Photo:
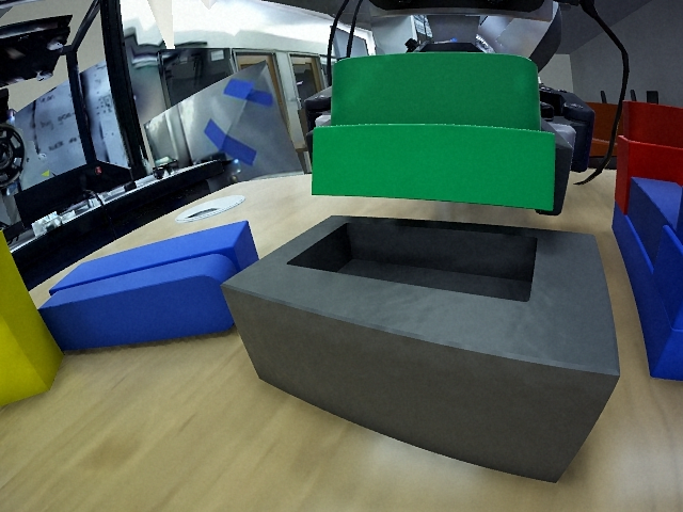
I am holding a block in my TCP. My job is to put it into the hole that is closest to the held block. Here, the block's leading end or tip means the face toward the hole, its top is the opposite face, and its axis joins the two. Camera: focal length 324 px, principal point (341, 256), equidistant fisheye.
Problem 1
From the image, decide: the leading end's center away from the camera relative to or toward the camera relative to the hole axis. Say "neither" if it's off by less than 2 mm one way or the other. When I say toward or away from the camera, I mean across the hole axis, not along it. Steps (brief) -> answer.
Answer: Leading end at (433, 199), hole at (412, 250)
Gap along the axis ≈ 9.9 mm
Pushed straight in, it lands at (435, 231)
Its miss has a component of 17.3 px away from the camera
Scale that way ≈ 1.41 px/mm
Offset = 17.3 / 1.41 = 12.3 mm
Final answer: away
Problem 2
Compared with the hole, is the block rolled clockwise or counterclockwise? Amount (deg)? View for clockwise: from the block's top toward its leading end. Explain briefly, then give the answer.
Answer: Across its leading end, its midline runs from (332, 195) to (539, 209)
Matched to the hole, that would run from (343, 195) to (542, 210)
So it's rolled about 13° counterclockwise
Final answer: counterclockwise, 13°
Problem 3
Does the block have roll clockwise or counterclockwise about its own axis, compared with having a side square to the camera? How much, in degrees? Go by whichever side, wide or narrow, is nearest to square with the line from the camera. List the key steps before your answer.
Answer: Across its leading end, its midline runs from (332, 195) to (539, 209)
Square to the camera, that would run from (329, 195) to (536, 209)
So it's rolled about 5° clockwise
Final answer: clockwise, 5°
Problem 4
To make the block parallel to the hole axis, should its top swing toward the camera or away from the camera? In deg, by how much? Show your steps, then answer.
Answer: If it were straight, the block would be seen about 73° from end-on
It's seen about 89° from end-on
Its top leans 89 - 73 = 16° away from the camera, so its leading end points toward the camera
Final answer: toward, 16°
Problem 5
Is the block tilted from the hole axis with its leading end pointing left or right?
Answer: left
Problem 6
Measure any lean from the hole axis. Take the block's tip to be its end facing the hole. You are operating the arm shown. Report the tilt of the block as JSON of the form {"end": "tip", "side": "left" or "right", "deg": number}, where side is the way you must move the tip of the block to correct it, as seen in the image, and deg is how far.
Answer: {"end": "tip", "side": "right", "deg": 8}
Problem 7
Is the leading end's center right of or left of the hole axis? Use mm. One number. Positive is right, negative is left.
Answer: 6.8
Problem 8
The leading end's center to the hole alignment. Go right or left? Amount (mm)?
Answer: left, 6.8 mm
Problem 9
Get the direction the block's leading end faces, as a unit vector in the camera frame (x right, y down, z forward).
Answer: [-0.03, 0.98, 0.19]
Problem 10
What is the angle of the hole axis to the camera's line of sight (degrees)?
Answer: 65°
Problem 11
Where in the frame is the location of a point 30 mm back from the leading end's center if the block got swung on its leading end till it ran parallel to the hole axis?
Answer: (421, 95)
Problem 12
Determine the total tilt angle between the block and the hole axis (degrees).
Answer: 18°
